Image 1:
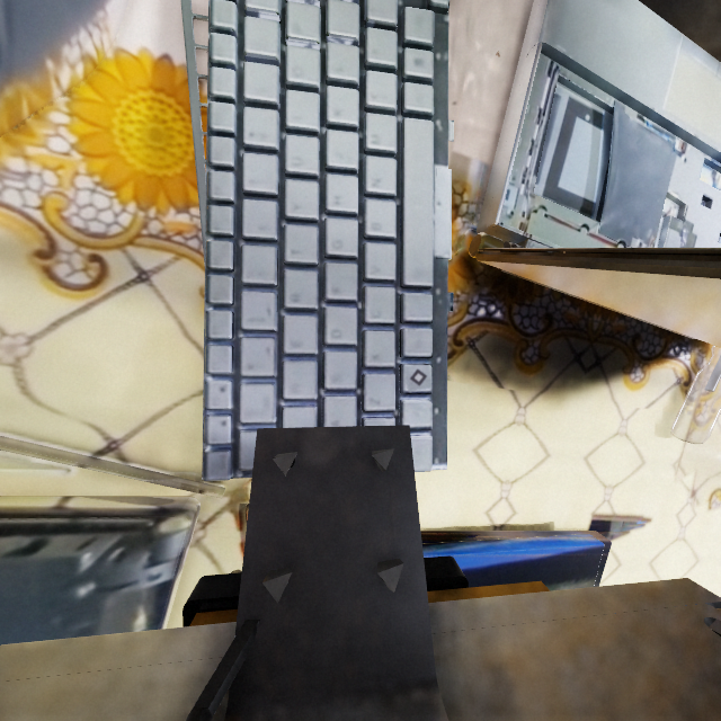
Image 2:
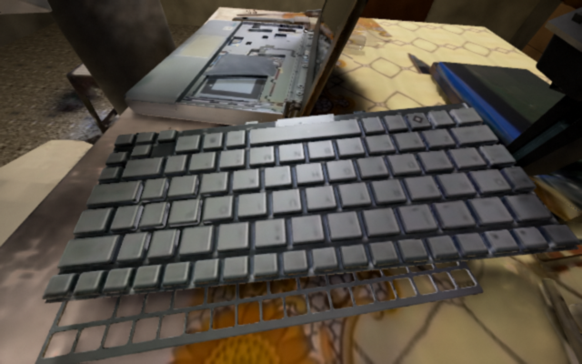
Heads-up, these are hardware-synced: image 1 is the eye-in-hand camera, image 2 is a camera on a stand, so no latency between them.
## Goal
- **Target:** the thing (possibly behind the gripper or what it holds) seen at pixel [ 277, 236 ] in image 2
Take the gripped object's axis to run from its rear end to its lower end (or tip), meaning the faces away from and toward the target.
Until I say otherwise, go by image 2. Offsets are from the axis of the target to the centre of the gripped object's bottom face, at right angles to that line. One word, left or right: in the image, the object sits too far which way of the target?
right
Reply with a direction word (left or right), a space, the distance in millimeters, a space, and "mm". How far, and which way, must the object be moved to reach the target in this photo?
left 12.4 mm
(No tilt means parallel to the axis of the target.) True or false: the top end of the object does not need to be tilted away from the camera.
False
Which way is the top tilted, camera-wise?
Toward the camera.
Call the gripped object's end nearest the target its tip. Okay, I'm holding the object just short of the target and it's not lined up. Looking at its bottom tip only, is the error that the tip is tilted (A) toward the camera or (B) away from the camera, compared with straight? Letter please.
B
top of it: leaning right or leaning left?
left
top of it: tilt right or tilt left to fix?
right
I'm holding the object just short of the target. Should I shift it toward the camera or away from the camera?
I should shift it toward the camera.
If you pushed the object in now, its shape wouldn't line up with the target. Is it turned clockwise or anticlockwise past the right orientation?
It's turned clockwise past it.
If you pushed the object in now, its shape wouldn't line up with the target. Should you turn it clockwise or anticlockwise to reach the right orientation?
Turn it anticlockwise.
